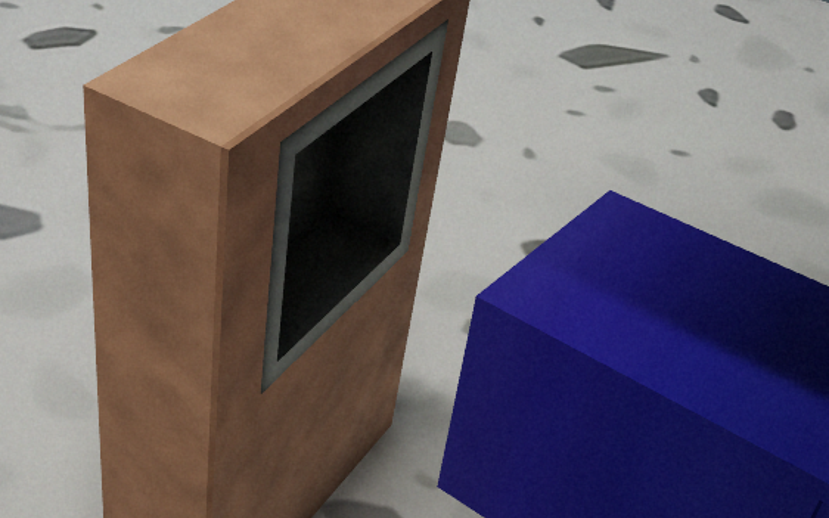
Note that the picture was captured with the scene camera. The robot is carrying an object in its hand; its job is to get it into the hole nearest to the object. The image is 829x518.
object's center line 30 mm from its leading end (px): (762, 467)
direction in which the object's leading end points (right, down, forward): [-0.74, -0.42, 0.52]

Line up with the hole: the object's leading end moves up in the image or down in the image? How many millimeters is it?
up, 6 mm
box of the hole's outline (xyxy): [276, 50, 432, 362]

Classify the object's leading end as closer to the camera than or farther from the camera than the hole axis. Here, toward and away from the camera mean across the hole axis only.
closer
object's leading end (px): (523, 337)
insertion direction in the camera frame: [-0.81, -0.39, 0.43]

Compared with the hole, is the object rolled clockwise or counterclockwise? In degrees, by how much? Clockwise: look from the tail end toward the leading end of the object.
clockwise, 1 degree

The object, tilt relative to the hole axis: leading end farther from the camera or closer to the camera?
farther
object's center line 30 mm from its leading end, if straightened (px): (771, 453)
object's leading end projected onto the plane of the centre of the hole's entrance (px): (332, 247)

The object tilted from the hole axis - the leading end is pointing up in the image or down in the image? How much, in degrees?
up, 3 degrees

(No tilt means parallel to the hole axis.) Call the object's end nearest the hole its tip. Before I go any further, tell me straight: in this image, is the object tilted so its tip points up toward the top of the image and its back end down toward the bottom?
Yes
